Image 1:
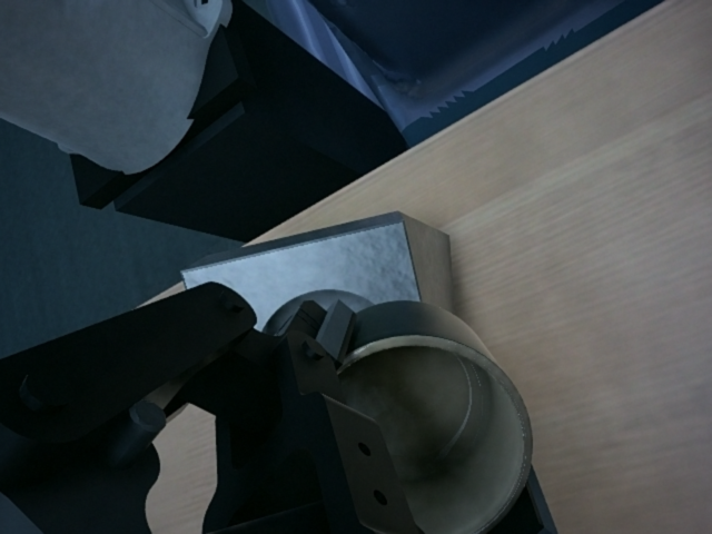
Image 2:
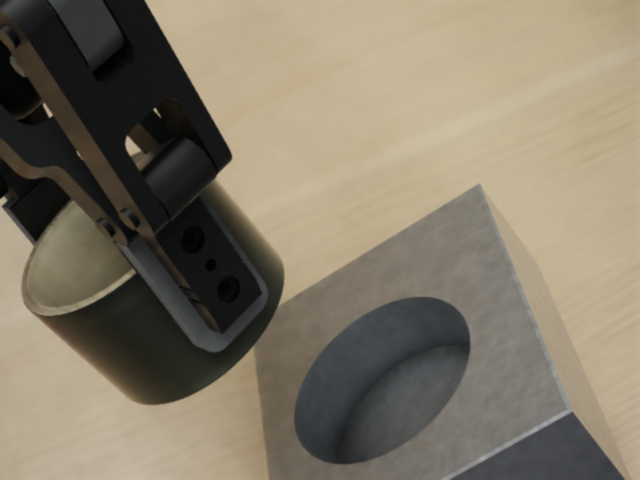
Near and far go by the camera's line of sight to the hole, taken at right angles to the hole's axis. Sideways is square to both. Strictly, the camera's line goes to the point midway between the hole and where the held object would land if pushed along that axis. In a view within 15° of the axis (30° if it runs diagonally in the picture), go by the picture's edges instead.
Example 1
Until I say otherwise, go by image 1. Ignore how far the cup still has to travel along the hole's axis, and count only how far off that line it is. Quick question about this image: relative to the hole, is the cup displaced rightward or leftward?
It's displaced rightward.
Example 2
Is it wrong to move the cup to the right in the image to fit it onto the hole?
Yes
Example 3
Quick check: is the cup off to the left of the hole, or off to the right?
It's off to the right.
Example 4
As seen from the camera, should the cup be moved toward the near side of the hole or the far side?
far
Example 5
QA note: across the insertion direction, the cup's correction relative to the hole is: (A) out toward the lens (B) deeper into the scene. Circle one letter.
B
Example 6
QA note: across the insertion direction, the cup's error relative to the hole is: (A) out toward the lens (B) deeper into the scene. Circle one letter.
A
